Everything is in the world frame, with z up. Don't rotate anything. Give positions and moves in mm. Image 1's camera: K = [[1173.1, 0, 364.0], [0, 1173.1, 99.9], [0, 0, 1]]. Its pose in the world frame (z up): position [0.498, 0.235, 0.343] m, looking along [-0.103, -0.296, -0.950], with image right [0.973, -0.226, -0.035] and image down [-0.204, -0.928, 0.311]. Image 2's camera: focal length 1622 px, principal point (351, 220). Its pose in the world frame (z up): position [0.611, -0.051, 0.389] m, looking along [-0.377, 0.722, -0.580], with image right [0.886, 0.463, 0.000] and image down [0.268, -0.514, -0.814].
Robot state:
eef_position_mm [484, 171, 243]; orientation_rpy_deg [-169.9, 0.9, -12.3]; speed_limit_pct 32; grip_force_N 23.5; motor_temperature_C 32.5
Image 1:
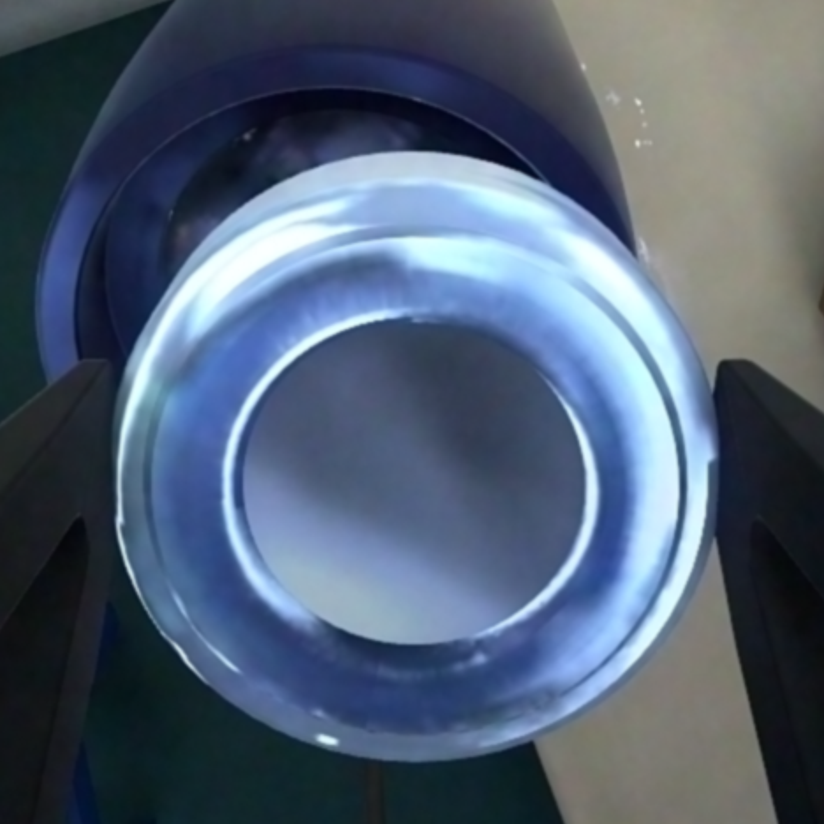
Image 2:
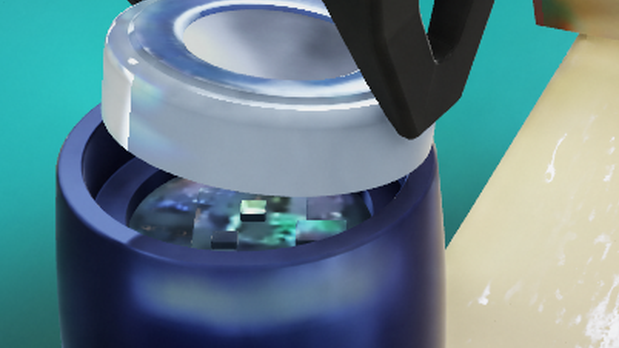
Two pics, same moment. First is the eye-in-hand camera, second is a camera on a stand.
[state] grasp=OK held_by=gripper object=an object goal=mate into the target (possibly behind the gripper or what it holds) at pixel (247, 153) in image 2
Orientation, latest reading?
[-169.9, 0.9, -12.3]
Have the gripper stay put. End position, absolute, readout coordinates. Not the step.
[484, 171, 243]
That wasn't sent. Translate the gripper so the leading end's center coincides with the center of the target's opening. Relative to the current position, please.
[-8, 5, -13]
